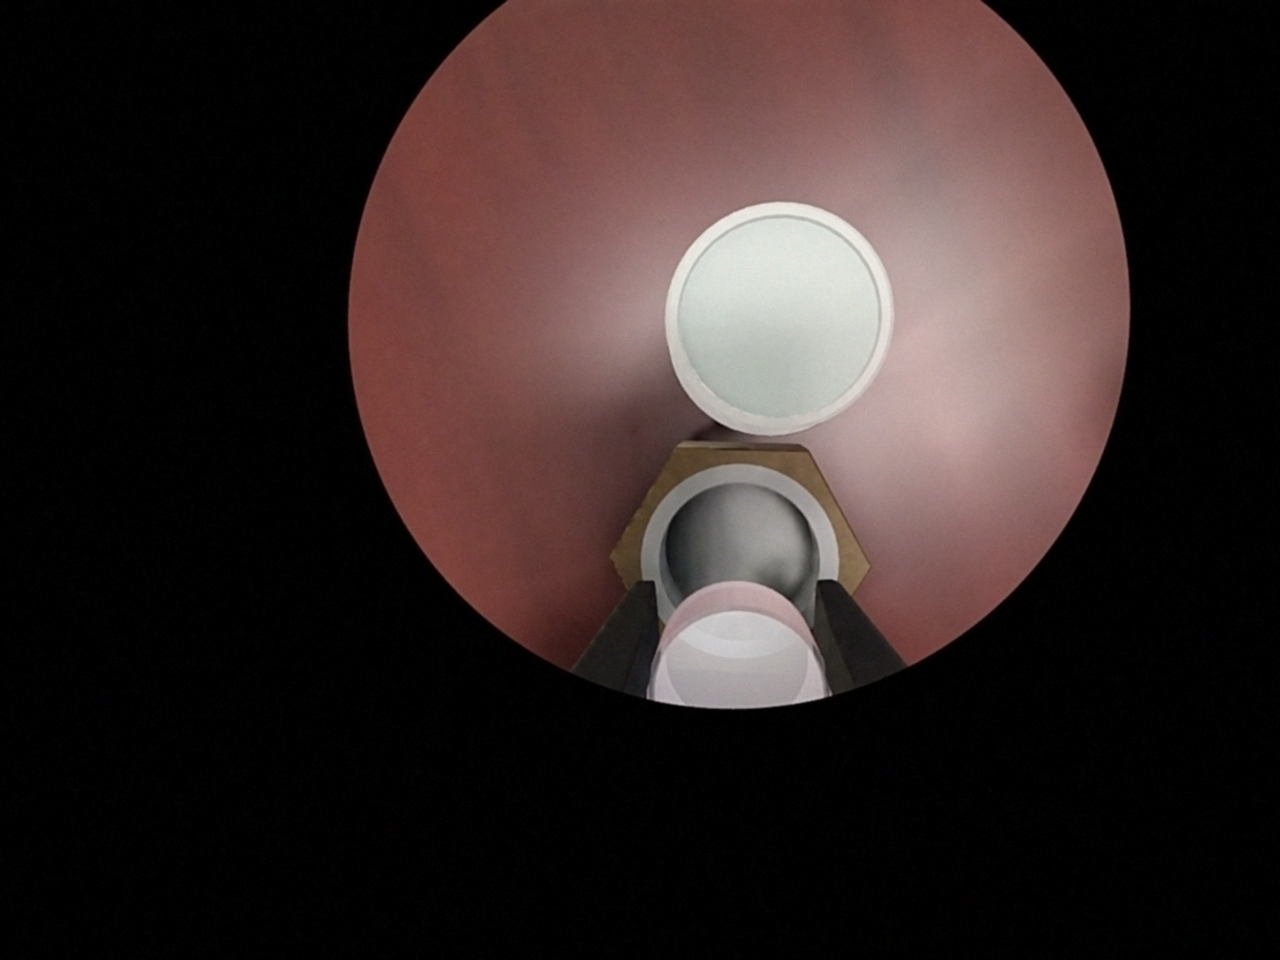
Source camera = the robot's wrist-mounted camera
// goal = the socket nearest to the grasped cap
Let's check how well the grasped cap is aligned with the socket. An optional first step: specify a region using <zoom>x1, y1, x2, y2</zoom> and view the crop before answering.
<zoom>450, 380, 950, 880</zoom>
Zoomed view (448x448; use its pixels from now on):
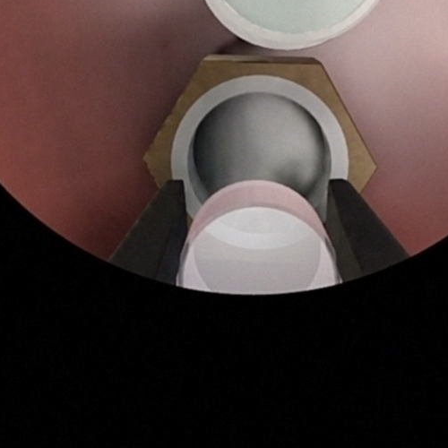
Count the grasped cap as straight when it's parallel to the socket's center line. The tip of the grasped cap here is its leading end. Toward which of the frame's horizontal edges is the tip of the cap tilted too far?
Toward the bottom edge
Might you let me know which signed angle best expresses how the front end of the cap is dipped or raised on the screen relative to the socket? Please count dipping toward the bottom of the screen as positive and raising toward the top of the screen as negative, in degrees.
+3°
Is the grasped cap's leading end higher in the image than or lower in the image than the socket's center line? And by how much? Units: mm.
14 mm lower
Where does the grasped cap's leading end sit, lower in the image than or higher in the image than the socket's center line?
Lower
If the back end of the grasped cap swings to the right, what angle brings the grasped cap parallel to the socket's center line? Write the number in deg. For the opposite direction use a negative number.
-1
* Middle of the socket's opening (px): [258, 163]
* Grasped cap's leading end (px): [256, 248]
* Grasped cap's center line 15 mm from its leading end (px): [257, 268]
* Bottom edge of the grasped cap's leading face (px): [256, 316]
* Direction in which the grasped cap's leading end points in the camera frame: [0.09, -0.03, 1.00]
